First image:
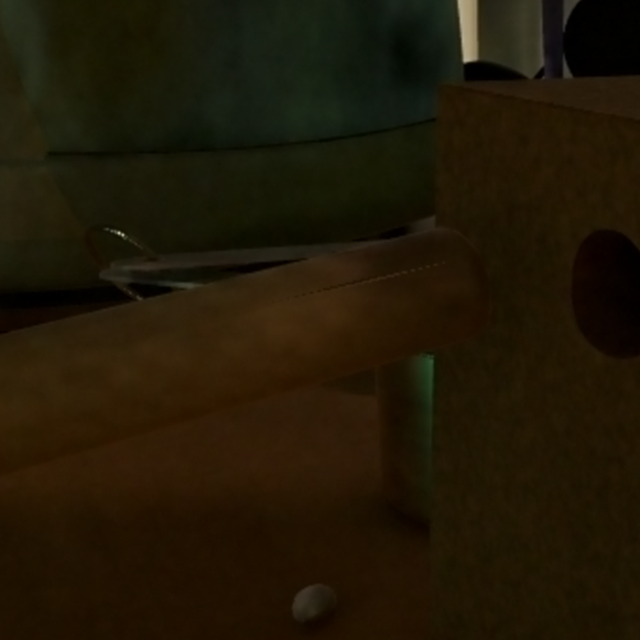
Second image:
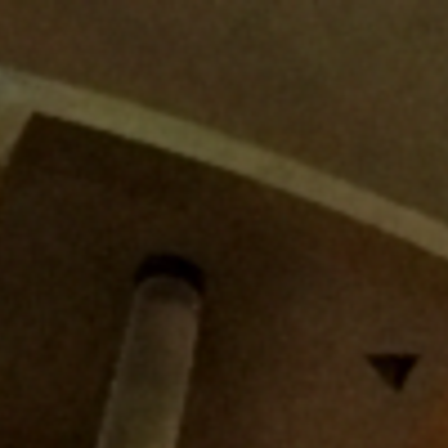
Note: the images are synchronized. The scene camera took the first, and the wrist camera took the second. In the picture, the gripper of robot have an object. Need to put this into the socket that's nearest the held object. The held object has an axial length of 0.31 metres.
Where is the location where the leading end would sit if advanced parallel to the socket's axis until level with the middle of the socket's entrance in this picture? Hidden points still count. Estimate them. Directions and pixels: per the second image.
[172, 269]
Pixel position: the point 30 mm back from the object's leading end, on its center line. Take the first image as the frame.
[157, 362]
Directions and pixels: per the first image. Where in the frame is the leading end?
[474, 280]
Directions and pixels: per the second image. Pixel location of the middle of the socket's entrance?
[170, 281]
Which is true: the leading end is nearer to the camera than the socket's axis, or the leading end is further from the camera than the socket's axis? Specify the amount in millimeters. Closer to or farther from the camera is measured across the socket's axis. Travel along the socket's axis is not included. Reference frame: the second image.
Nearer, 3.0 mm
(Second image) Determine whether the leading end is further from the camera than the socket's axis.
No
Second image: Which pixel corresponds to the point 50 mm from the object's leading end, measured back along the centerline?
[142, 423]
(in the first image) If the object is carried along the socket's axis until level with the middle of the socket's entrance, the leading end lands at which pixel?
[609, 266]
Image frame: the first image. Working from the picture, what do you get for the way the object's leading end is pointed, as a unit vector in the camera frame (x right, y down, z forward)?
[0.84, -0.20, 0.50]
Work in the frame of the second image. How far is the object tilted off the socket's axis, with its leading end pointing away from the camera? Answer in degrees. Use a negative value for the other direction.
-7.5
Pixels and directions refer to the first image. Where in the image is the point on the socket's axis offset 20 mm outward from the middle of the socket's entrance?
[427, 319]
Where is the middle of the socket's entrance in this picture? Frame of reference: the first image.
[611, 297]
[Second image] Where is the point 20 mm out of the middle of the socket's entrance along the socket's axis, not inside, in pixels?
[165, 315]
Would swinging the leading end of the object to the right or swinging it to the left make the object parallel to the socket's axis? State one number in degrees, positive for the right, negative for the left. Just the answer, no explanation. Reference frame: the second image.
-1.5
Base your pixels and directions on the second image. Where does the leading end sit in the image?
[168, 293]
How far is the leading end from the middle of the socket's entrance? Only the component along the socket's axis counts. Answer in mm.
15.0 mm
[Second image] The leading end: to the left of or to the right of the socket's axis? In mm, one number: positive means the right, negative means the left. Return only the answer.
+0.1
